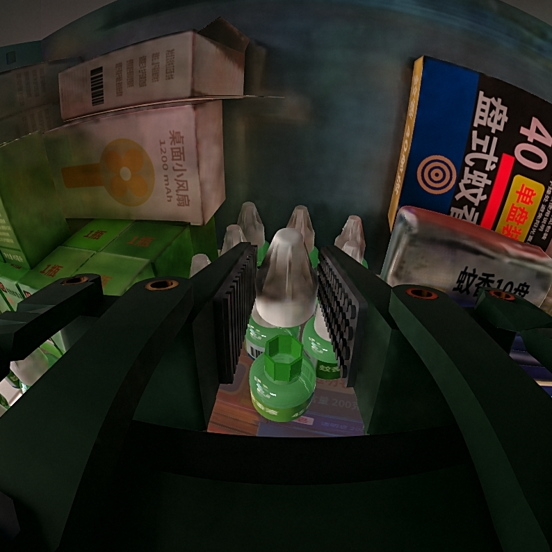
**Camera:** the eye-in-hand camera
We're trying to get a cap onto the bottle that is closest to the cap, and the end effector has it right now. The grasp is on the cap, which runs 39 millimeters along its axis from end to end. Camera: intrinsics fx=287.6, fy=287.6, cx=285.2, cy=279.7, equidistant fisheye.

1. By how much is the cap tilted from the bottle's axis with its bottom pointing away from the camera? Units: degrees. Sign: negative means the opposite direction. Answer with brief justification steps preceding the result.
If it were straight, the cap would be seen about 46° from end-on
It's seen about 37° from end-on
Its back end leans 46 - 37 = 9° toward the camera, so its bottom points away from the camera
Final answer: 9
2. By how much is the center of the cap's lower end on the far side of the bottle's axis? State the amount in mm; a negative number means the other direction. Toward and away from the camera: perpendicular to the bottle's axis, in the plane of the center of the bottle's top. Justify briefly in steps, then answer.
Bottom at (285, 302), bottle at (284, 349)
Gap along the axis ≈ 32.6 mm
Pushed straight on, it lands at (283, 346)
Its miss has a component of 3.2 px away from the camera
Scale that way ≈ 1.5 px/mm
Offset = 3.2 / 1.5 = 2.1 mm
Final answer: 2.1
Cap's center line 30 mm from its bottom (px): (288, 253)
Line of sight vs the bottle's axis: 37 degrees
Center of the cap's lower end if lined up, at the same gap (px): (286, 305)
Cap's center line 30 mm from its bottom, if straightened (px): (288, 246)
